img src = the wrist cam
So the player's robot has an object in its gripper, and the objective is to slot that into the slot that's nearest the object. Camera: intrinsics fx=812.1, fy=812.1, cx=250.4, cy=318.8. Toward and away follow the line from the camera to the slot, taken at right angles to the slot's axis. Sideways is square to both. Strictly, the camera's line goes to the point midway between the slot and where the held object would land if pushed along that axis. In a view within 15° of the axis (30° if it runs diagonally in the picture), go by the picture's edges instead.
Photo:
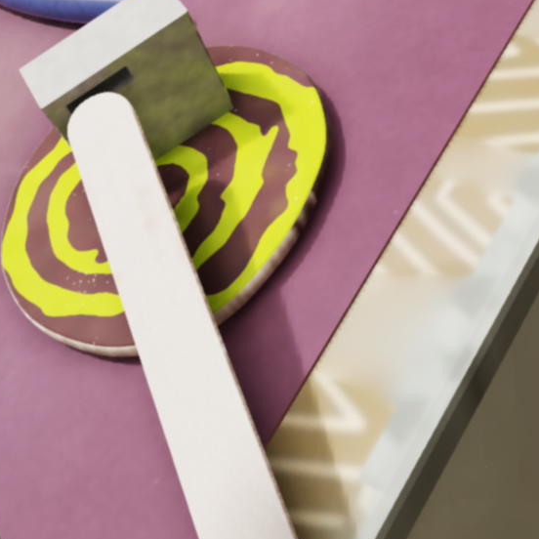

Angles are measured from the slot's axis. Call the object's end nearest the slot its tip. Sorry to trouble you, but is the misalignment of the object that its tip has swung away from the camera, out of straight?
No

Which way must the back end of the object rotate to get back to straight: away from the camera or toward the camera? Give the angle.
Toward the camera, 11°

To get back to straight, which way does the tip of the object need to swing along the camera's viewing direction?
Away from the camera

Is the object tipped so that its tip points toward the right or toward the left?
Its tip points toward the right.

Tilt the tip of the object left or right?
Left

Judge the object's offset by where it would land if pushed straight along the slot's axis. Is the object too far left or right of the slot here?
left

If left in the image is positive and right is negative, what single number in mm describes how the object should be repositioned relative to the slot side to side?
-2.8 mm

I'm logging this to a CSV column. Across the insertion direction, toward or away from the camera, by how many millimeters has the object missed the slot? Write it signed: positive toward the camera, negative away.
2.1

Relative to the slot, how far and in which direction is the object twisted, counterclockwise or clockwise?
It's twisted 2° counterclockwise.
